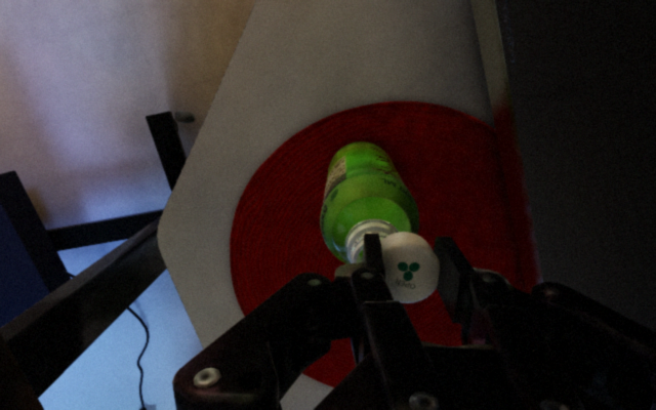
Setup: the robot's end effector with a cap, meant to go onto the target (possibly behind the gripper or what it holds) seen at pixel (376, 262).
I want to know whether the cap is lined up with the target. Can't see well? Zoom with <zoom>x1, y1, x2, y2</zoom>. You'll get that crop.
<zoom>350, 170, 500, 320</zoom>
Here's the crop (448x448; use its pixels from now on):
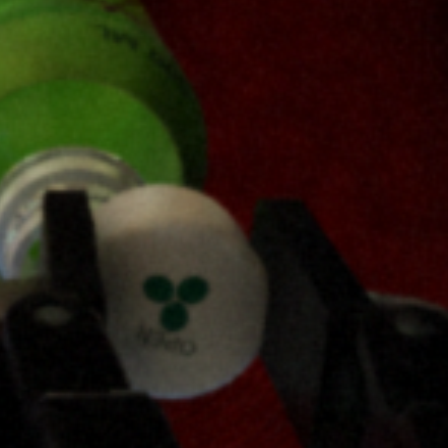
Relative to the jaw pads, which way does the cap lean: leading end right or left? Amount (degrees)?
0°
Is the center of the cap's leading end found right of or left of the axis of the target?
right
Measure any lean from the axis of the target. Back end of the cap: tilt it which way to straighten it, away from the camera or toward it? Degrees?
Away from the camera, 6°
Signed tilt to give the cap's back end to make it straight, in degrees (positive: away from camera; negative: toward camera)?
+6°
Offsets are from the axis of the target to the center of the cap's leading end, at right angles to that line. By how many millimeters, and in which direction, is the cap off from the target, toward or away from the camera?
1.1 mm toward the camera
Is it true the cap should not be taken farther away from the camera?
No
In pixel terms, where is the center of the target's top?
(80, 277)
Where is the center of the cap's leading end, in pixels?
(157, 268)
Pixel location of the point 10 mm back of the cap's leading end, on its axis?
(167, 292)
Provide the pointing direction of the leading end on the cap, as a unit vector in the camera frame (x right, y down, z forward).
[0.05, -0.22, 0.97]
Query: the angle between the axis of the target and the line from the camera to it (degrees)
28
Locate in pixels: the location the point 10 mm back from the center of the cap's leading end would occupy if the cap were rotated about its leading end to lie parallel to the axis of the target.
(167, 298)
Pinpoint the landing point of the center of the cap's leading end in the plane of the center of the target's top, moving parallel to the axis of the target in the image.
(152, 254)
